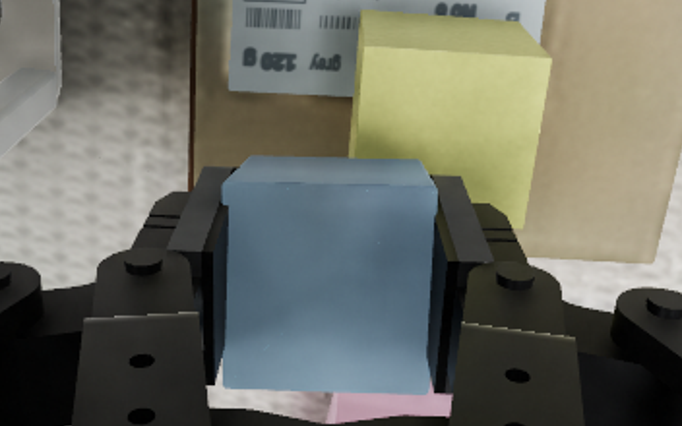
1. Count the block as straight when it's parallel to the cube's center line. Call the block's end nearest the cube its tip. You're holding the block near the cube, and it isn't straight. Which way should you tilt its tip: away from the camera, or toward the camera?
toward
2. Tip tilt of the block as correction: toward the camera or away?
As correction, the tip should be tilted 13° toward the camera.
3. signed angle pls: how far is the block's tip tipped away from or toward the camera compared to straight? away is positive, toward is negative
+13°
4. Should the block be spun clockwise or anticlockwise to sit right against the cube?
clockwise
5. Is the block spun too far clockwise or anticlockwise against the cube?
anticlockwise
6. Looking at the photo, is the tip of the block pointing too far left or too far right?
It's pointing too far left.
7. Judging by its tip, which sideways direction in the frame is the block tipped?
Left
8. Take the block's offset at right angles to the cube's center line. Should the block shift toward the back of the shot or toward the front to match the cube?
Toward the front
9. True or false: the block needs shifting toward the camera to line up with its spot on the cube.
True
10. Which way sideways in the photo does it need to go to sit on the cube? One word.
right
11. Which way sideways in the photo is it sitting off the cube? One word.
left
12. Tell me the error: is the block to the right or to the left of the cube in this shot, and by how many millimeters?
To the left, 23 millimeters
